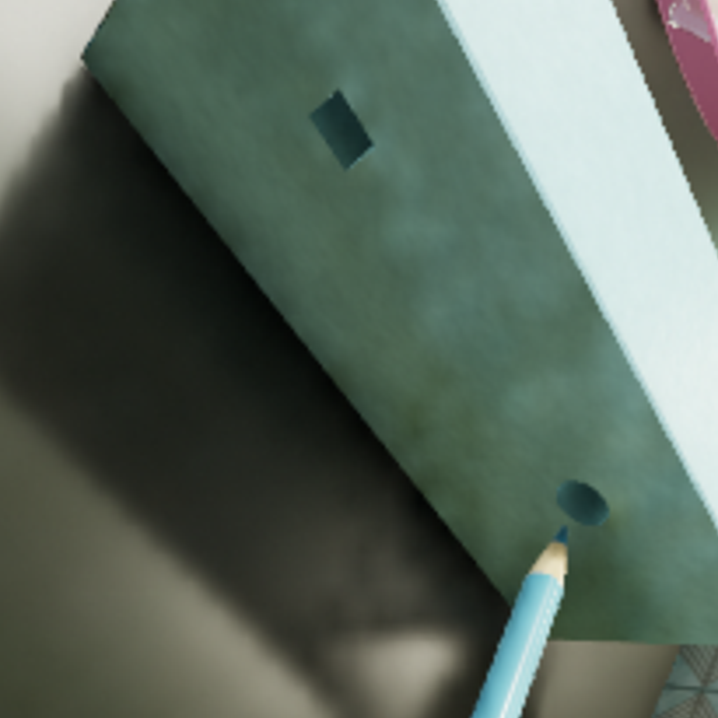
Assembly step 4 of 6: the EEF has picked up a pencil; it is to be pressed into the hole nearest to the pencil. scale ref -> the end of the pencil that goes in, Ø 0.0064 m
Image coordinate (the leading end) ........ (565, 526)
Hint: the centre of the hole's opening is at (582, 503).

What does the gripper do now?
Tilt the pencil's rear end 10° left and 8° away from the camera, pivoting on its leading end. Then push it straight in.

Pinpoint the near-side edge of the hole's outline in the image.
(592, 487)

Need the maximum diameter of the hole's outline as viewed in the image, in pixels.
60 px

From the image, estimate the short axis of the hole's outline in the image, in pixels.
37 px

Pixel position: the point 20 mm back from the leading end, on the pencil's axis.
(534, 611)

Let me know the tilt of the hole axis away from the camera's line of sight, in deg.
53°

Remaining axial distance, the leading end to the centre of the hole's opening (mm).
6.1 mm

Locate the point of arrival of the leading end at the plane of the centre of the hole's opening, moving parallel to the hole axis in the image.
(580, 503)

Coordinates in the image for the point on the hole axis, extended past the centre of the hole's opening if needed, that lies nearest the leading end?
(567, 526)
